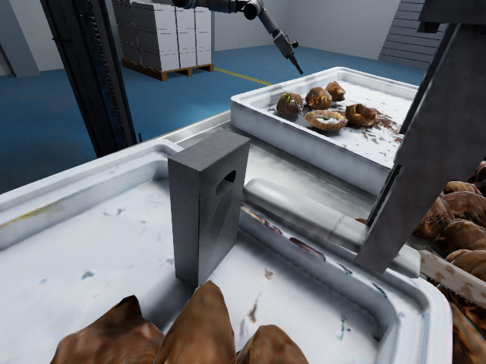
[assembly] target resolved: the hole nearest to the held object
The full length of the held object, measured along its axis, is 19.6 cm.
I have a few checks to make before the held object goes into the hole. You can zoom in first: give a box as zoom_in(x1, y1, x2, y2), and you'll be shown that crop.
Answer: zoom_in(190, 70, 390, 270)
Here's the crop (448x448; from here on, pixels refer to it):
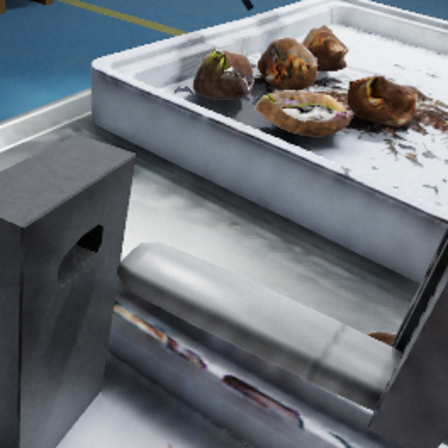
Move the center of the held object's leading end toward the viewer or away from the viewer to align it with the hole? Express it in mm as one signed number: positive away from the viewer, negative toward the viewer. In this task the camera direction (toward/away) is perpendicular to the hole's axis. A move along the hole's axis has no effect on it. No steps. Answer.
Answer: -6.4
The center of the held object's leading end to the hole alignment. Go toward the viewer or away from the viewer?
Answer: toward
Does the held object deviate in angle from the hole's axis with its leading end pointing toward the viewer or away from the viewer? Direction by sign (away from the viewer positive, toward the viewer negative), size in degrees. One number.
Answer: +2
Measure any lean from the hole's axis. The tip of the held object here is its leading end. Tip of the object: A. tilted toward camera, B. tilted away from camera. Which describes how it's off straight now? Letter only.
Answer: B
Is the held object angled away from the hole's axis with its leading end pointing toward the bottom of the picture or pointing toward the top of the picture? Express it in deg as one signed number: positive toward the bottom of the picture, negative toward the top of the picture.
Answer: -3
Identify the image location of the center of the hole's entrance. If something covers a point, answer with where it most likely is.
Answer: (81, 255)
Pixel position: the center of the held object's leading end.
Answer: (127, 256)
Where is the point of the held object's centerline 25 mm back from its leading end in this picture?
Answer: (206, 294)
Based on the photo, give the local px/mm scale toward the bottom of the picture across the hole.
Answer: 3.6
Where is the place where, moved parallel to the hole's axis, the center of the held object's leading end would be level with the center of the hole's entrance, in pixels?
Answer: (95, 243)
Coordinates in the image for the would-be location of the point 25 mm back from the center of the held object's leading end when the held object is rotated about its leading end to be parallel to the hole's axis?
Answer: (209, 290)
